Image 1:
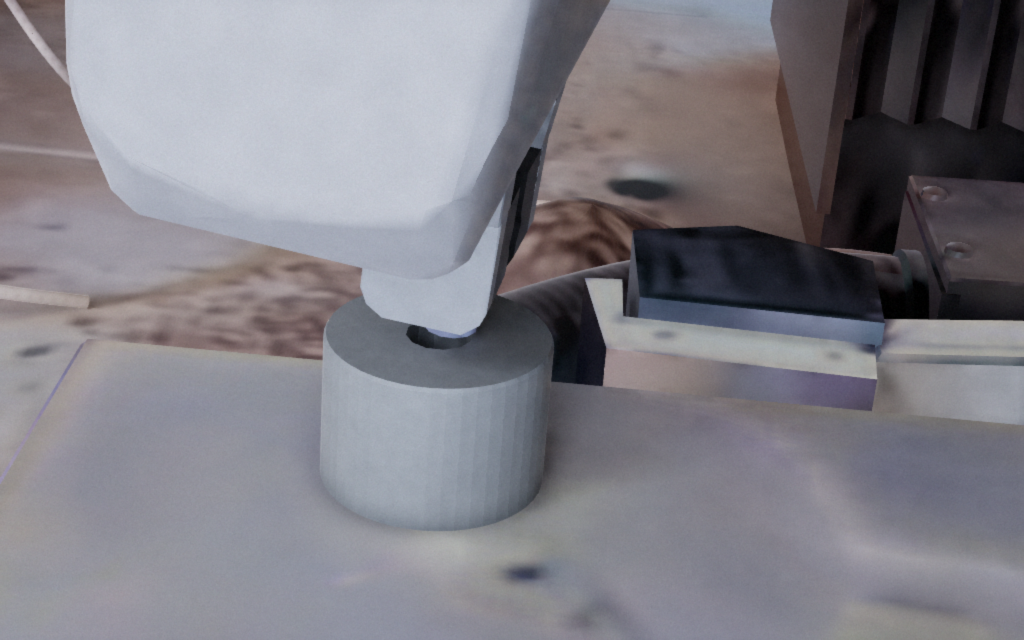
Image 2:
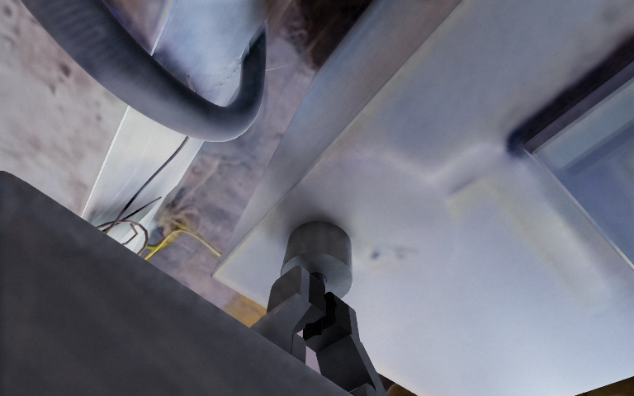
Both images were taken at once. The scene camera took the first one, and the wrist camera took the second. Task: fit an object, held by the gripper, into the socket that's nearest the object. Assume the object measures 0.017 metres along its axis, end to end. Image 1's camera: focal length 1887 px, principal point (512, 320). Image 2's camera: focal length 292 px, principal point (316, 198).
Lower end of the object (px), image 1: (450, 325)
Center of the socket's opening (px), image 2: (316, 280)
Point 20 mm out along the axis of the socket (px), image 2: (312, 317)
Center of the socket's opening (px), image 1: (439, 334)
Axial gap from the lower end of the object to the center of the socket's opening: 1.2 mm
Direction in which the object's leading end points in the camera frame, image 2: [0.04, -0.50, 0.87]
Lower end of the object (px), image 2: (316, 279)
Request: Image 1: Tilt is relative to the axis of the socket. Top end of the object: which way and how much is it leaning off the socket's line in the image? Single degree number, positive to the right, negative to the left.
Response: 2°
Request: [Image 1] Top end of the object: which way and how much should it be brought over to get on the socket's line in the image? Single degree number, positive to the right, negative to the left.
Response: -2°
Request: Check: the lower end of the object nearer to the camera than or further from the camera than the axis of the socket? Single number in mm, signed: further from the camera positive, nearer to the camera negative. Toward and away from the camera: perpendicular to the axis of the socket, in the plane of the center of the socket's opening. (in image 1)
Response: 0.7
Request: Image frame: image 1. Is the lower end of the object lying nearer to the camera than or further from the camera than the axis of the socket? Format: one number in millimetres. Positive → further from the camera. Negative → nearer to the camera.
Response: 0.7
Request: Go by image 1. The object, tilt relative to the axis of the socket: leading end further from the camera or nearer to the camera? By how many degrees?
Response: Further, 1 deg
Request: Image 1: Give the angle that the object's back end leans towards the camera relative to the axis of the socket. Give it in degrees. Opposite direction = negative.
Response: 1
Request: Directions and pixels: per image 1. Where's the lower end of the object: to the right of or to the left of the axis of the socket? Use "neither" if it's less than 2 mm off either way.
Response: neither
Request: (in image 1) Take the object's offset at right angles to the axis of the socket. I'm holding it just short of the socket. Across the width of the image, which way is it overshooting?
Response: To the right.
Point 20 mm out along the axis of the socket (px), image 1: (446, 209)
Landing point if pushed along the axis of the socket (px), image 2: (317, 277)
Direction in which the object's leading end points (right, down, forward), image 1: [-0.10, 0.88, 0.46]
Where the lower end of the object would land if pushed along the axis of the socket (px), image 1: (450, 332)
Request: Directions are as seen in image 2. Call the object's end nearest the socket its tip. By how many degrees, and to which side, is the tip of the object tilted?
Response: 2° to the left
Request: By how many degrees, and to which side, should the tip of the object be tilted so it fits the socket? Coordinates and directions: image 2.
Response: 2° to the right
